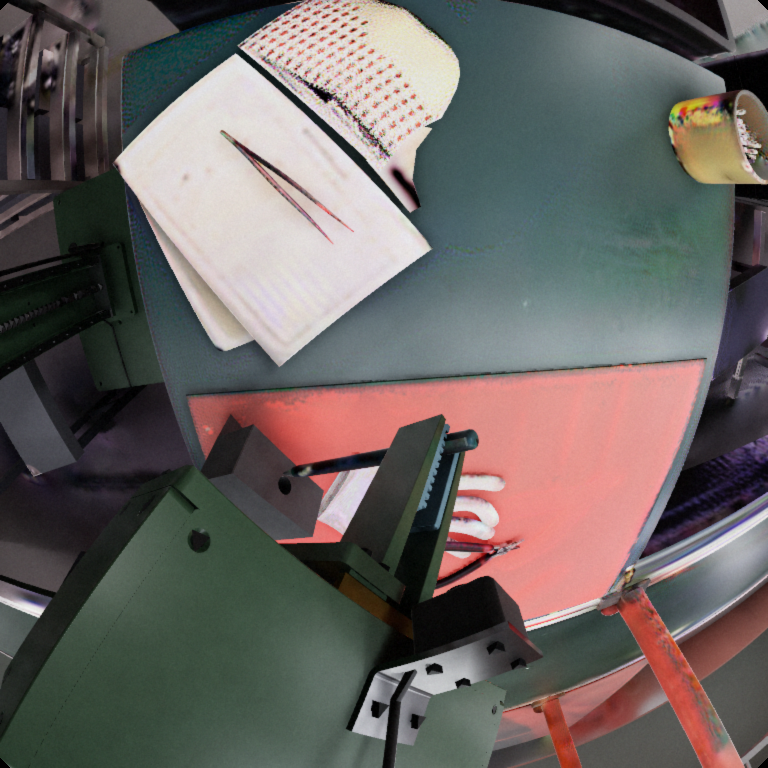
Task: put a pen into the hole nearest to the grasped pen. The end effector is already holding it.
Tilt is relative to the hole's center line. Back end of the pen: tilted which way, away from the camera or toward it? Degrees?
Toward the camera, 15°

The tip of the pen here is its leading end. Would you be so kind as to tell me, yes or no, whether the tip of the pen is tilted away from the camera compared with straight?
Yes

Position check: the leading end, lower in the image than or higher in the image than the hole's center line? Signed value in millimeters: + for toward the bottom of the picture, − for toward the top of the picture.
-8.0

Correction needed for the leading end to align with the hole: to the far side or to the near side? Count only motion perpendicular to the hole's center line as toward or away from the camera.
Far side

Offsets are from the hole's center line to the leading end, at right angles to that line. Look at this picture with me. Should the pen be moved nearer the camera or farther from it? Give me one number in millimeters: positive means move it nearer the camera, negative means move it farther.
-3.3 mm

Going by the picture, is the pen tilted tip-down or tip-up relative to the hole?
tip-up

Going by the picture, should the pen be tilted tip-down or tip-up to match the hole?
tip-down
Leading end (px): (284, 473)
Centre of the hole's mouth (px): (284, 485)
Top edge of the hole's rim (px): (282, 476)
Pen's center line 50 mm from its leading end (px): (331, 466)
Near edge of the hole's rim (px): (278, 486)
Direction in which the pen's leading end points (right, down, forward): [-0.74, 0.26, 0.62]
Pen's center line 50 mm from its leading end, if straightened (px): (344, 459)
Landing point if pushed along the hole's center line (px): (278, 474)
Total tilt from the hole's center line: 15°
